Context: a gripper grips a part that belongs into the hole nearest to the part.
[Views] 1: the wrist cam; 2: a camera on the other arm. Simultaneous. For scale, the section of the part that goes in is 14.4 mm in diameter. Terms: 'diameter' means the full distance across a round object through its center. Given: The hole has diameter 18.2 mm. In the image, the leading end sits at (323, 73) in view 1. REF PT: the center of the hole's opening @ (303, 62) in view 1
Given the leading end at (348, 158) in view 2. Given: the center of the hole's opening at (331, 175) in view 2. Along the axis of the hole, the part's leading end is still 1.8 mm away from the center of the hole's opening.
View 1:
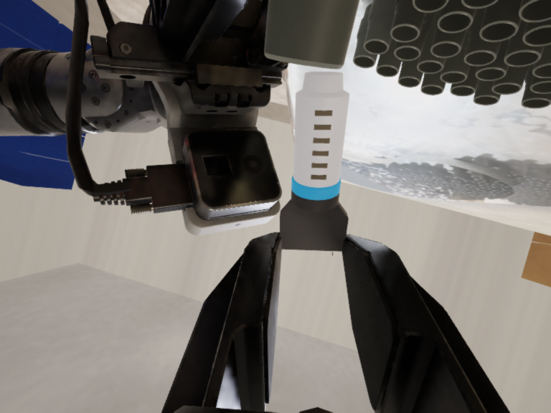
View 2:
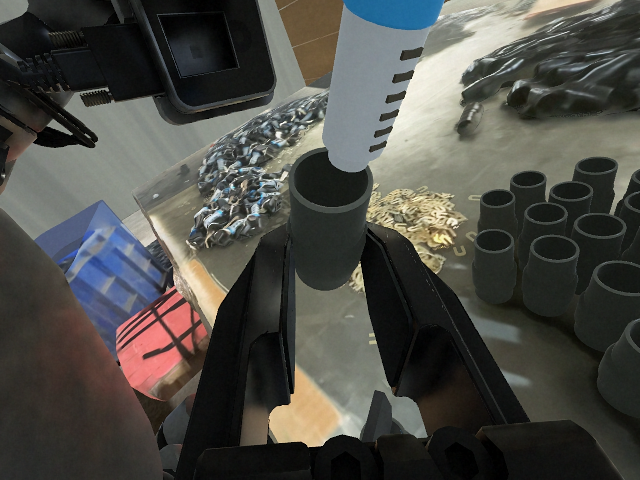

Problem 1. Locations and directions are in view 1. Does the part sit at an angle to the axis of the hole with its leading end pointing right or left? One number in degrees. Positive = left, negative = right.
8
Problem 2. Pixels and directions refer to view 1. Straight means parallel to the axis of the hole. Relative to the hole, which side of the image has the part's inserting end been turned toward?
Left
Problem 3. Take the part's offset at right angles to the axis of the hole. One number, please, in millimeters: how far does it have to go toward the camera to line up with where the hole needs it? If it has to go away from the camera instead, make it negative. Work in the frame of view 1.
-0.6 mm
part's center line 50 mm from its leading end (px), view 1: (312, 229)
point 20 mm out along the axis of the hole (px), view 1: (291, 136)
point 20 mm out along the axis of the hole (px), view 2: (337, 100)
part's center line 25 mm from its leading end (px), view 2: (379, 44)
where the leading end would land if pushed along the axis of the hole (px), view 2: (347, 163)
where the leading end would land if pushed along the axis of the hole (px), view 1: (325, 65)
